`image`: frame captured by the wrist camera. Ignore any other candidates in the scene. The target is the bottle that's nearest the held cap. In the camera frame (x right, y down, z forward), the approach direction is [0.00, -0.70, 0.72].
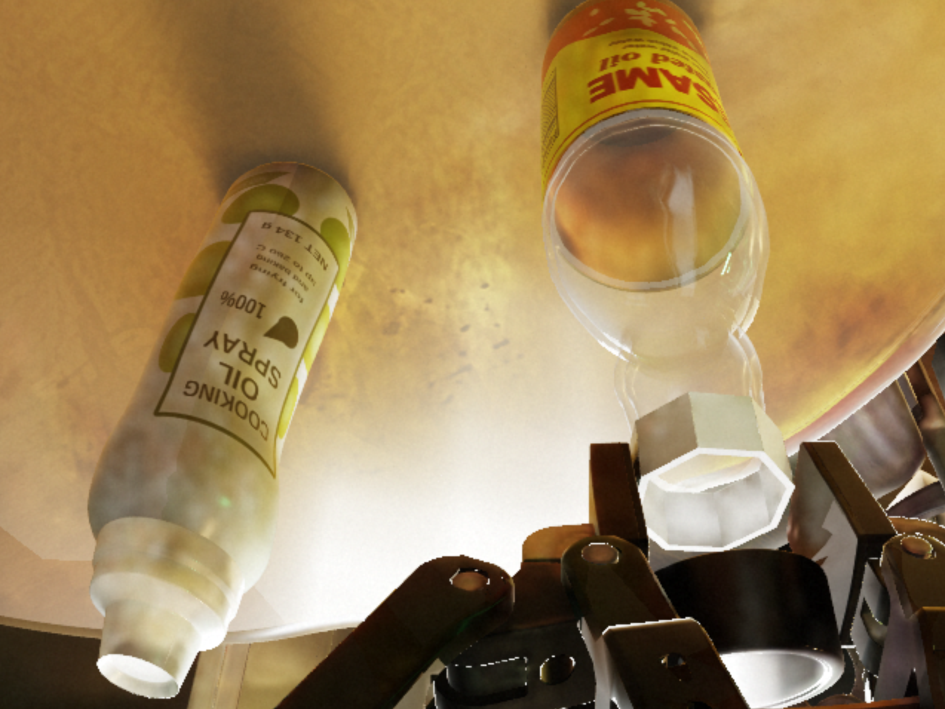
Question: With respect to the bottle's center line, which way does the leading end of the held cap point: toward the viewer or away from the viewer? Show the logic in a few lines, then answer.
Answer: Leading end at (726, 594)
10 mm back along its center line: (733, 648)
If it were straight, that would be at (733, 644)
The difference has a component of 4.9 px away from the viewer
At about 3.01 px/mm, that's 4.9 / 3.01 = 1.6 mm
Its rear end leans asin(1.6 / 10) = 9° that way, so its leading end points toward the viewer
Final answer: toward
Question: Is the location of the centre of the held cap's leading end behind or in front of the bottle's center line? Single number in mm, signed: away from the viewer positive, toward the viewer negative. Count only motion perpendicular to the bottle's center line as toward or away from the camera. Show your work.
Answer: Leading end at (726, 594), bottle at (712, 503)
Gap along the axis ≈ 17.4 mm
Pushed straight on, it lands at (713, 515)
Its miss has a component of 12.2 px away from the viewer
Scale that way ≈ 3.46 px/mm
Offset = 12.2 / 3.46 = 3.5 mm
Final answer: 3.5
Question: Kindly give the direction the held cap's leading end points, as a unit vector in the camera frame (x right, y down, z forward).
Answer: [-0.02, -0.80, 0.59]
